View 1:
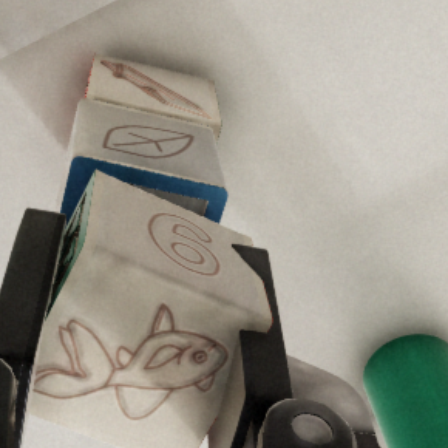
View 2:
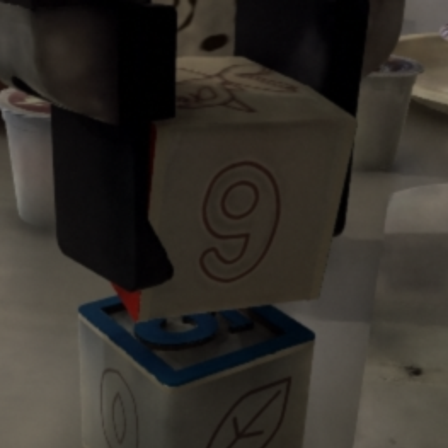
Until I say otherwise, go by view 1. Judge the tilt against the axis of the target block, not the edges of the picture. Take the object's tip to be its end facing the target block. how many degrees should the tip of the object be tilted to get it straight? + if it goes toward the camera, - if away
+5°
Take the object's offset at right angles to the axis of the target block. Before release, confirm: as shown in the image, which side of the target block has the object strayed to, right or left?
Right
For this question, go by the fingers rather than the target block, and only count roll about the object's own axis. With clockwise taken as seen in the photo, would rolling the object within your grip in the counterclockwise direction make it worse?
No
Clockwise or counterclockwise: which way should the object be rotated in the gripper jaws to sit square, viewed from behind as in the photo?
Counterclockwise
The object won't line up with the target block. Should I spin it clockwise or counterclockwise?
Spin it 12° counterclockwise.
